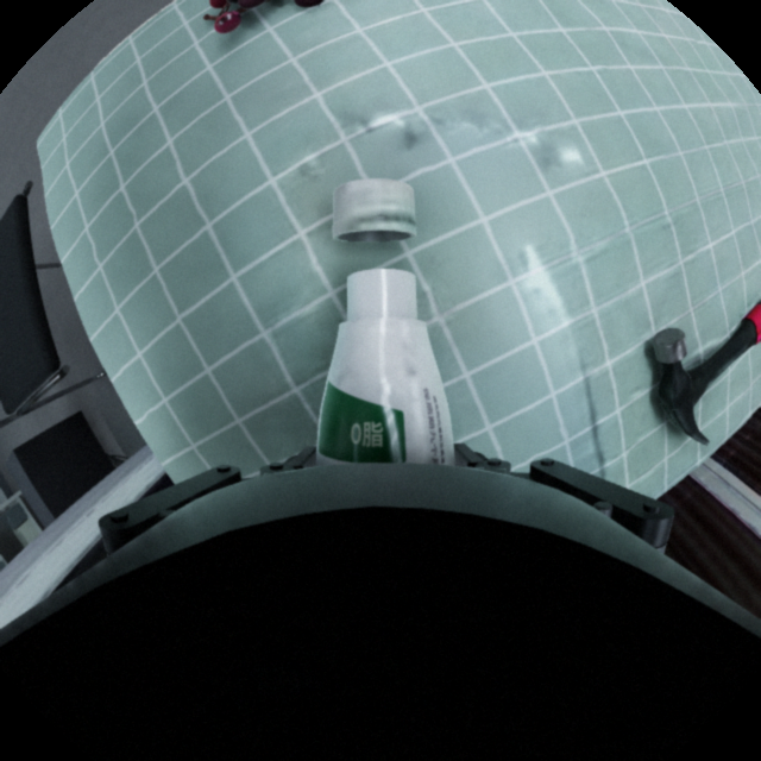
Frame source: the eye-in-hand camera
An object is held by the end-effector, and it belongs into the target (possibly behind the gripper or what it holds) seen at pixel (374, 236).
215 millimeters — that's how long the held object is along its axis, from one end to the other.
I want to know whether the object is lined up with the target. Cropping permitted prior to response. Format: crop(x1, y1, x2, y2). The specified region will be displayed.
crop(190, 100, 600, 510)
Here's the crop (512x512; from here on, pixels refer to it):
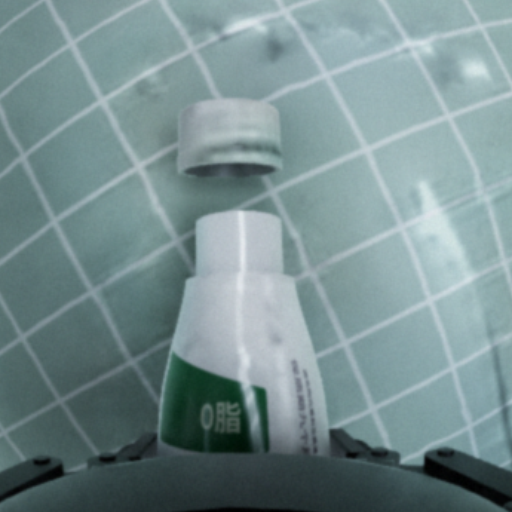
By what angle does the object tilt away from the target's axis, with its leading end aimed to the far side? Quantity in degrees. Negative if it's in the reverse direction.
14
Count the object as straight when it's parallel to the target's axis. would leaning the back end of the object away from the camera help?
yes
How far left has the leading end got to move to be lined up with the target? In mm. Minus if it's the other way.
2.6
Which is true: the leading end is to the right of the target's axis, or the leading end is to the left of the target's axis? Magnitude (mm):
2.6 mm right
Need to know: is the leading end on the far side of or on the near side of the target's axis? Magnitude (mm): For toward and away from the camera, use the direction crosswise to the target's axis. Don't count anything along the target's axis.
Can't tell exactly from this view: somewhere between 10.0 mm to the near side and 5.0 mm to the far side. I'd look again from closer, or from another side.
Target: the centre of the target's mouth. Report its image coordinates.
(230, 170)
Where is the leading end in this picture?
(238, 222)
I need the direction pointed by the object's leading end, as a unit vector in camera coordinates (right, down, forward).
[-0.02, -1.00, -0.05]
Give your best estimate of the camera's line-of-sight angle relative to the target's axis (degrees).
81
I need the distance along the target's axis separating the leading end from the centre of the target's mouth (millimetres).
19.5
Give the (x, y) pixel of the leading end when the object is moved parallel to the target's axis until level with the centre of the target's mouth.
(237, 168)
